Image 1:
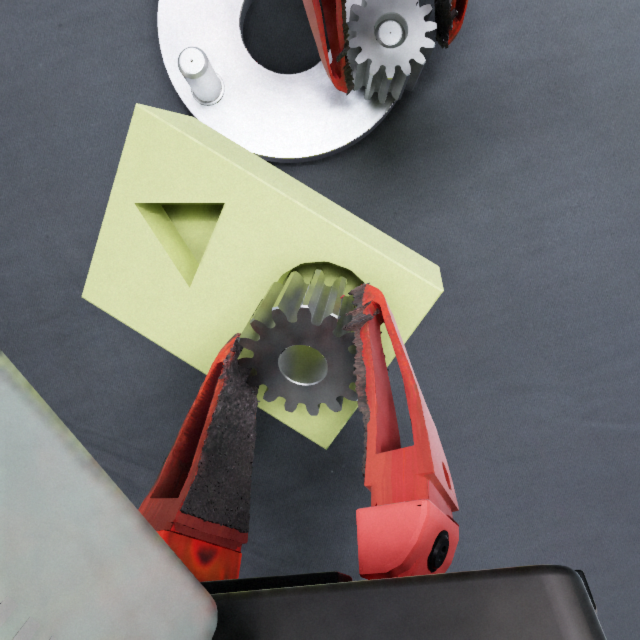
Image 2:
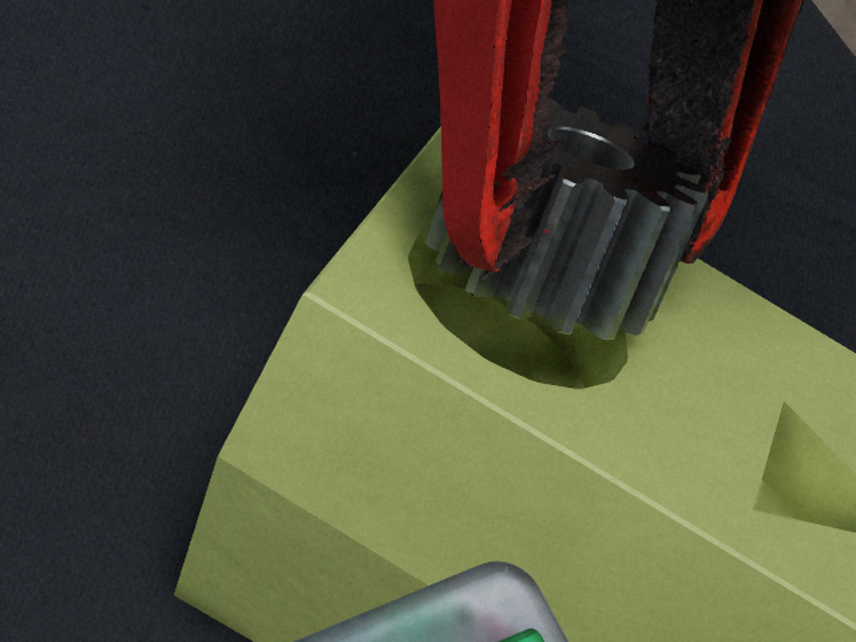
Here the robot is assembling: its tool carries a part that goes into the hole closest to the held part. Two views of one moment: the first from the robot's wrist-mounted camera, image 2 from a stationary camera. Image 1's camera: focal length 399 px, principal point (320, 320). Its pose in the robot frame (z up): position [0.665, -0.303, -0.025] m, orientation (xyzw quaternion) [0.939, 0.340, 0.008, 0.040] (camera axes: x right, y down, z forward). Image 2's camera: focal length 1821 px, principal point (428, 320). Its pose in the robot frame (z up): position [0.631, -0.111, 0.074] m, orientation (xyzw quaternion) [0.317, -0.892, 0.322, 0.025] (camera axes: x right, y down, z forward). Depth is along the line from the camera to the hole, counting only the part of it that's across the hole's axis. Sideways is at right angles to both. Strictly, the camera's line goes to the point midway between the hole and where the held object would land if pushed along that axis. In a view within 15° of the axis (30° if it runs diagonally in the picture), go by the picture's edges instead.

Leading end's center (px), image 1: (316, 322)
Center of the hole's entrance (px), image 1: (321, 318)
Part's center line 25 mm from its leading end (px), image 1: (302, 365)
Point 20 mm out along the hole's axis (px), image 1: (307, 338)
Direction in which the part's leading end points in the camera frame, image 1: [0.16, -0.52, 0.84]
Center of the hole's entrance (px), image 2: (520, 301)
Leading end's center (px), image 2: (538, 276)
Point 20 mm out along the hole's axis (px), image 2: (572, 215)
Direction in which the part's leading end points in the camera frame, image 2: [-0.32, 0.85, 0.41]
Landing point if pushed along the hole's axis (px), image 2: (522, 304)
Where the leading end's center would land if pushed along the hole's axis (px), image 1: (320, 316)
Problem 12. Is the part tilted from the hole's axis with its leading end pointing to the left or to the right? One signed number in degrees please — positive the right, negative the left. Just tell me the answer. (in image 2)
+9
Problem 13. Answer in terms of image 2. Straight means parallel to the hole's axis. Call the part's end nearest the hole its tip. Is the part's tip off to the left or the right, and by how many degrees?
The right, 9°
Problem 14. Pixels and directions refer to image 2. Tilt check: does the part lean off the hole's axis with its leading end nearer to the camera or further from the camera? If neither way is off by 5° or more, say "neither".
Nearer
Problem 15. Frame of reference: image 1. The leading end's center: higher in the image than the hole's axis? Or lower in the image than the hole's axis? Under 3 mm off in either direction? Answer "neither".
neither
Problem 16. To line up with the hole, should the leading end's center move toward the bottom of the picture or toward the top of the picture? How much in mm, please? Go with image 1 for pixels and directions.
Down, 0.5 mm
